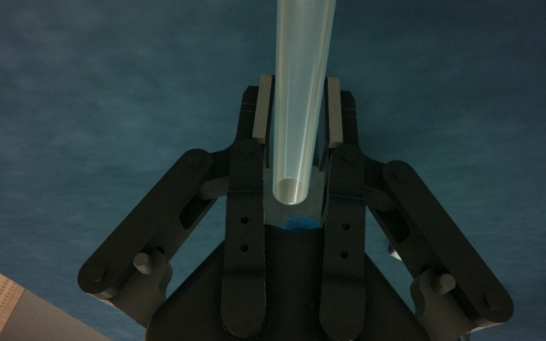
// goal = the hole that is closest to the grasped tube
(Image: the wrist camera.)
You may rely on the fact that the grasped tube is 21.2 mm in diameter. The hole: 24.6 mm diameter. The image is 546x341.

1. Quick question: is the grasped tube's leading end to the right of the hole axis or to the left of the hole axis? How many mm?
10.0 mm left
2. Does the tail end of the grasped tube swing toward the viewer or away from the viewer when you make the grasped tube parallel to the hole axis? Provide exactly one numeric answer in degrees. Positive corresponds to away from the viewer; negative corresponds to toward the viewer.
0
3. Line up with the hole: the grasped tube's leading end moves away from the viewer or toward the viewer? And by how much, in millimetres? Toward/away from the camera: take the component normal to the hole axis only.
15.3 mm toward
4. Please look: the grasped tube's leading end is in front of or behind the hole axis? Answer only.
behind
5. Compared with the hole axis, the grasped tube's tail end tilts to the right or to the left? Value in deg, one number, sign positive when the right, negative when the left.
0
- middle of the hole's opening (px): (302, 234)
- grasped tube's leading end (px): (290, 191)
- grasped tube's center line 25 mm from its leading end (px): (292, 162)
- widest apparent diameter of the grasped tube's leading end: 36 px
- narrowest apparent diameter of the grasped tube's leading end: 28 px
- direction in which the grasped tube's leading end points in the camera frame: [-0.02, 0.66, 0.75]
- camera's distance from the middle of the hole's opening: 22.0 cm
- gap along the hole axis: 21.0 mm
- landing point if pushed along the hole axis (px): (288, 211)
